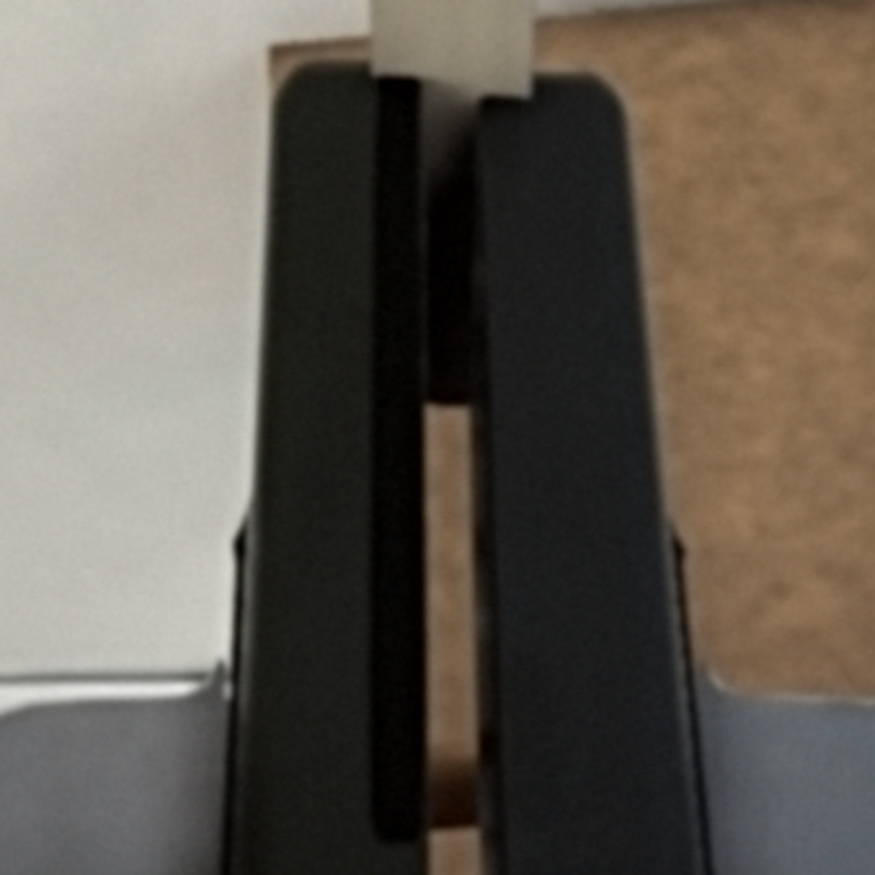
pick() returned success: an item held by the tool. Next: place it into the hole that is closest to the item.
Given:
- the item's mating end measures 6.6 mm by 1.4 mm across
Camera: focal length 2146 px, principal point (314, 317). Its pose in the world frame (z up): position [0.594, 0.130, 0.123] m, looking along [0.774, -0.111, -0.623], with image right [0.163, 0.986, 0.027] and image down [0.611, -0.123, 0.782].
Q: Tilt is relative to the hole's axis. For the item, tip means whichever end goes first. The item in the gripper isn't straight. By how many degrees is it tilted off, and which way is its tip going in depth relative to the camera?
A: 3°, tip toward the camera

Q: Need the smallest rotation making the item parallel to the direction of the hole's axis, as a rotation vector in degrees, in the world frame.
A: [0, 3, 5]

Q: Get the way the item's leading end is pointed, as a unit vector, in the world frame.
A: [0.99, -0.13, 0.06]

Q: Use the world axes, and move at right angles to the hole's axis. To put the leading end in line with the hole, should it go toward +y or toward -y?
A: -y

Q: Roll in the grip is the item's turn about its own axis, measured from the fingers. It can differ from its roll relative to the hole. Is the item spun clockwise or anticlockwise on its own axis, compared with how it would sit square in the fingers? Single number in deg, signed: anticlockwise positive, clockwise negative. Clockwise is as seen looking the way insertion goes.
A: -6

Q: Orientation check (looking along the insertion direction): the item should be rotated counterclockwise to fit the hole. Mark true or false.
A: True

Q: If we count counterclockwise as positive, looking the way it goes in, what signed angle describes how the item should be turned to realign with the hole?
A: 9°

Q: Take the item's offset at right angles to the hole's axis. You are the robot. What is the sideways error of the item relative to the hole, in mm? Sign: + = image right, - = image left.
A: +1.0 mm

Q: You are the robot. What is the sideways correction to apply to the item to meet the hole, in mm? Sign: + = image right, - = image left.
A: -1.0 mm

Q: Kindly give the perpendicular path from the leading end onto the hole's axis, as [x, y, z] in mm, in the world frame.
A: [0.0, -0.8, 4.0]

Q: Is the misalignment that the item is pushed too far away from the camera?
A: Yes

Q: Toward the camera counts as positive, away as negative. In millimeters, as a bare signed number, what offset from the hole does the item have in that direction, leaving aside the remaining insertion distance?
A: -4.0

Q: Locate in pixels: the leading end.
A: (446, 398)

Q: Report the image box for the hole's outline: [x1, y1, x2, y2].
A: [383, 734, 572, 834]

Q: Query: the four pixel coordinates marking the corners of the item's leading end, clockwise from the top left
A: (391, 383), (504, 392), (502, 414), (388, 404)

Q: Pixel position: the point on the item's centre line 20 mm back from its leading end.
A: (452, 94)

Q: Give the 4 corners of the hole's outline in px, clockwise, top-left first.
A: (383, 748), (563, 734), (572, 821), (387, 834)

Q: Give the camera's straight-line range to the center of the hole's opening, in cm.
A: 13.2 cm

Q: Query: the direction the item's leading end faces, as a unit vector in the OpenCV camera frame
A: [0.03, 0.66, 0.75]

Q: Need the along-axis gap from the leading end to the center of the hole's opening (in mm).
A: 33.7 mm

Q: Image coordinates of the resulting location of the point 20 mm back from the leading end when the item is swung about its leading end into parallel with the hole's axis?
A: (413, 116)

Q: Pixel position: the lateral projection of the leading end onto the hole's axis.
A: (435, 468)

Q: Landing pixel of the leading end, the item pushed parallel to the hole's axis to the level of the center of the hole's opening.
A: (484, 722)
